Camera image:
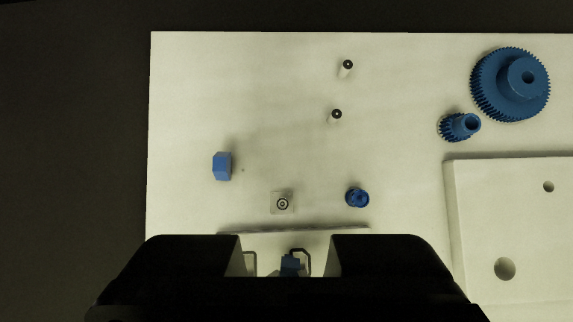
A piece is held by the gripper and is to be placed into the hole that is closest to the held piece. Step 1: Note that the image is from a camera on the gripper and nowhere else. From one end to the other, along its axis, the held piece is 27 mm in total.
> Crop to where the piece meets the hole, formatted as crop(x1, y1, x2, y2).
crop(240, 220, 340, 320)
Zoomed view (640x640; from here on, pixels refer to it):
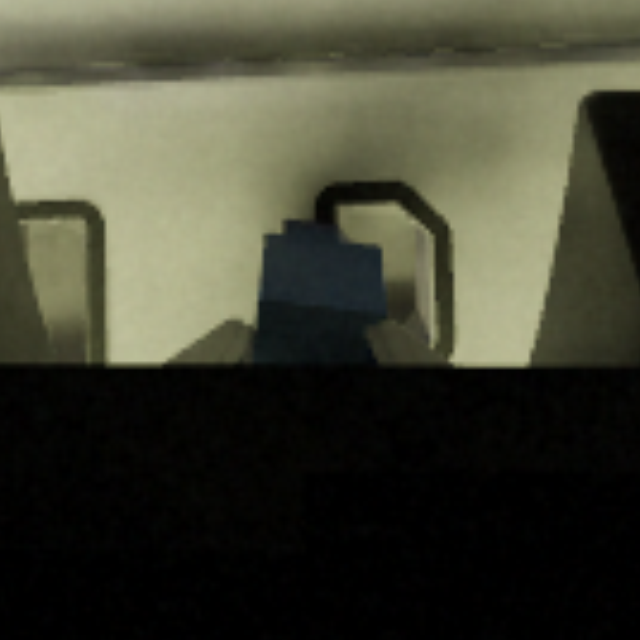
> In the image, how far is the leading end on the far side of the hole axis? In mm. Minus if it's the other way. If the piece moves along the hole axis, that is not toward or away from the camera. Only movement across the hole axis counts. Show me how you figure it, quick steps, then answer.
Leading end at [312, 297], hole at [385, 292]
Gap along the axis ≈ 3.3 mm
Pushed straight in, it lands at [310, 287]
Its miss has a component of 27.4 px nearer to the camera
Scale that way ≈ 9.22 px/mm
Offset = 27.4 / 9.22 = 3.0 mm
Final answer: -3.0
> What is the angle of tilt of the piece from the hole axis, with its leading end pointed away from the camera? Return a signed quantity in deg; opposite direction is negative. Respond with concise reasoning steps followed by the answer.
Leading end at [312, 297]
10 mm back along its center line: [311, 338]
If it were straight, that would be at [318, 328]
The difference has a component of 7.7 px further from the camera
At about 10.0 px/mm, that's 7.7 / 10.0 = 0.8 mm
Its back end leans asin(0.8 / 10) = 5° that way, so its leading end points nearer to the camera
Final answer: -5
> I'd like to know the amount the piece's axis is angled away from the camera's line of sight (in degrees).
23 degrees
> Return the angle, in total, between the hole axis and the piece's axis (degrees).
7 degrees
